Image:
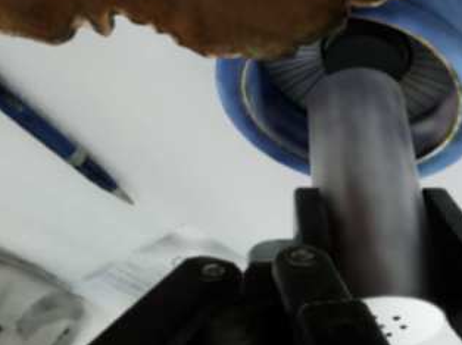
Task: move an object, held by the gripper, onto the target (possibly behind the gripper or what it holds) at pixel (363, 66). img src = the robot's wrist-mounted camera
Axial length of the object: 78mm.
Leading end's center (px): (355, 104)
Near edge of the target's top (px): (369, 33)
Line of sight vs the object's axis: 45 degrees
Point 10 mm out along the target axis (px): (359, 86)
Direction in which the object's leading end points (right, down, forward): [0.00, -0.76, 0.64]
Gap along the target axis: 20.2 mm
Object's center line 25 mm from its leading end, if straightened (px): (344, 162)
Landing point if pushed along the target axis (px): (363, 63)
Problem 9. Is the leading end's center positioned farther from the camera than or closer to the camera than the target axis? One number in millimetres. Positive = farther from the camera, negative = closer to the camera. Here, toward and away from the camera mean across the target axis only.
-1.5
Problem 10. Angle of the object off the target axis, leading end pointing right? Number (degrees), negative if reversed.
-12
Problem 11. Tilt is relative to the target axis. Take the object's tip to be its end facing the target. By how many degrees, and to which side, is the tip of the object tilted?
12° to the left
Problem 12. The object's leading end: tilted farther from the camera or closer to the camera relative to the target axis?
Farther
